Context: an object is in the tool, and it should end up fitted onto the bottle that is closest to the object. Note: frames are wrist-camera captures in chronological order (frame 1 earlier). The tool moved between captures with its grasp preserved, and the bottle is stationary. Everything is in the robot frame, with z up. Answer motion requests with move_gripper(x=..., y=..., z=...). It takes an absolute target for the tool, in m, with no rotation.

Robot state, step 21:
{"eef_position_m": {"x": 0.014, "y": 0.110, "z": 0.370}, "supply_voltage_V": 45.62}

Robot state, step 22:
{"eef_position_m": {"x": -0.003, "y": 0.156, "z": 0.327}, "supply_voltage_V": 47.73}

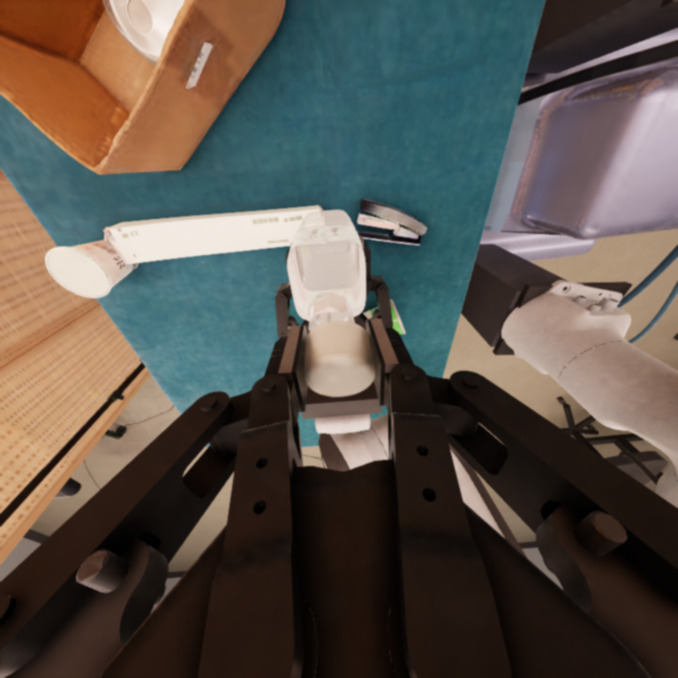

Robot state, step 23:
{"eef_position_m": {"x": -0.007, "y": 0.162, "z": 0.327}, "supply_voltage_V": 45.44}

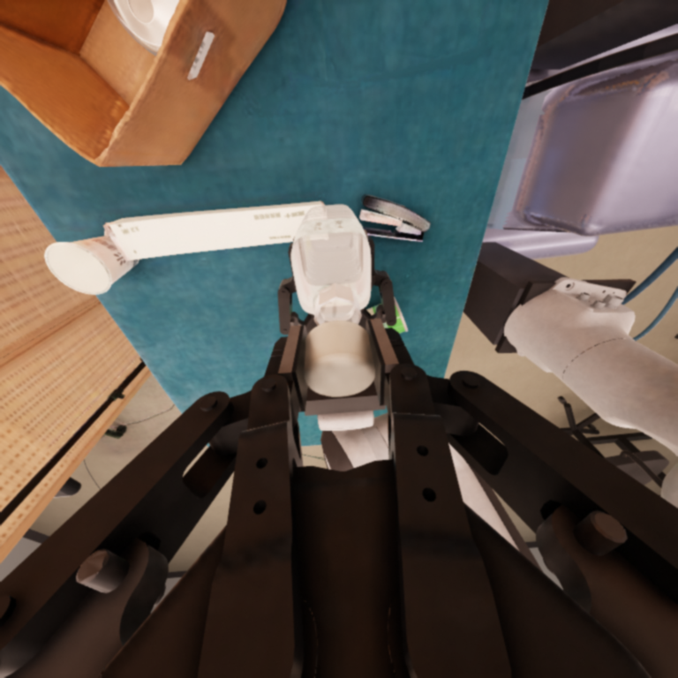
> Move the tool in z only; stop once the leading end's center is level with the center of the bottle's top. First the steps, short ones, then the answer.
Now at {"x": -0.007, "y": 0.162, "z": 0.327}
Move by {"x": 0.000, "y": 0.000, "z": -0.019}
x: -0.007 + 0.000 = -0.007
y: 0.162 + 0.000 = 0.162
z: 0.327 - 0.019 = 0.308
Answer: move_gripper(x=-0.007, y=0.162, z=0.308)

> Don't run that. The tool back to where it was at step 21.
move_gripper(x=0.014, y=0.110, z=0.370)
